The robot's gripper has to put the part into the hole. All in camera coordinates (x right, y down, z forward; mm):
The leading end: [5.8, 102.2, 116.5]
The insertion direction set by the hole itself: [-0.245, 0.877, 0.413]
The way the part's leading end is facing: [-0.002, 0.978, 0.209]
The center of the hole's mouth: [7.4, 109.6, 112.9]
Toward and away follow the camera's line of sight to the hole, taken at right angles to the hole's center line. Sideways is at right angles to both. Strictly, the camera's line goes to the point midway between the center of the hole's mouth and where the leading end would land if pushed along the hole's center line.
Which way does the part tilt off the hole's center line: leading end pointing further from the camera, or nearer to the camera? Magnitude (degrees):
Nearer, 3 degrees
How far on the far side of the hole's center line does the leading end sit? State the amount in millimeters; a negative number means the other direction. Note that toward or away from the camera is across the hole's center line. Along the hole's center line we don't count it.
3.6
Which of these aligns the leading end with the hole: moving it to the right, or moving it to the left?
Right
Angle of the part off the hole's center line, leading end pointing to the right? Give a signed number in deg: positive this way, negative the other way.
19
